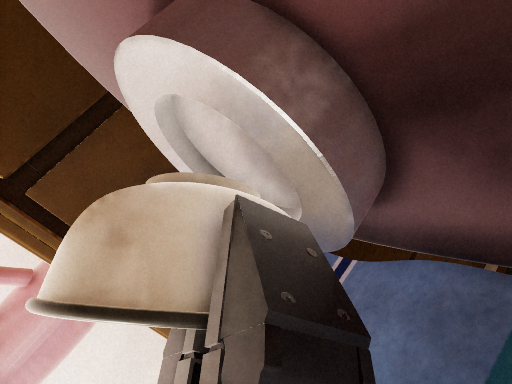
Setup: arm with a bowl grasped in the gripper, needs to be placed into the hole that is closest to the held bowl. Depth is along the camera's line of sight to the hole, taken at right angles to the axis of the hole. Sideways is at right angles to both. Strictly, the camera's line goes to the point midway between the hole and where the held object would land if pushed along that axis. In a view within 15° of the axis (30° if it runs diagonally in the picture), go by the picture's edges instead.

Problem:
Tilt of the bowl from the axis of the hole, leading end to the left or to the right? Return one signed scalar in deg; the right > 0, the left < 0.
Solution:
-31

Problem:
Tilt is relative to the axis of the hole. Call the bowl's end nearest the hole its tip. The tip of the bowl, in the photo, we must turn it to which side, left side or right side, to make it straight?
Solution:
right

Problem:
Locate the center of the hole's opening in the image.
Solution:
(224, 168)

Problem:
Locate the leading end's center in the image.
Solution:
(204, 194)

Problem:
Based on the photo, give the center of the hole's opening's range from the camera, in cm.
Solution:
14.3 cm

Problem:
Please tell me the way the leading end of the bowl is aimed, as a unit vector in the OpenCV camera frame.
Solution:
[0.06, -0.94, 0.34]

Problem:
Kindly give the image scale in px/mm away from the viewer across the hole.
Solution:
0.7

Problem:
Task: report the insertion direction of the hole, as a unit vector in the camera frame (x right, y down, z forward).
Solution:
[0.58, -0.74, 0.35]

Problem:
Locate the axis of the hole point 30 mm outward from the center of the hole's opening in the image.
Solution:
(182, 218)

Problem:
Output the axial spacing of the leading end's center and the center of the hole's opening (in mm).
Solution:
15.4

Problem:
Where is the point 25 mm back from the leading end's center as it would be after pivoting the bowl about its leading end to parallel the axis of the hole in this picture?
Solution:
(166, 238)

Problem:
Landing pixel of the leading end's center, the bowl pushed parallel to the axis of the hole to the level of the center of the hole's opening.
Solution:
(225, 170)
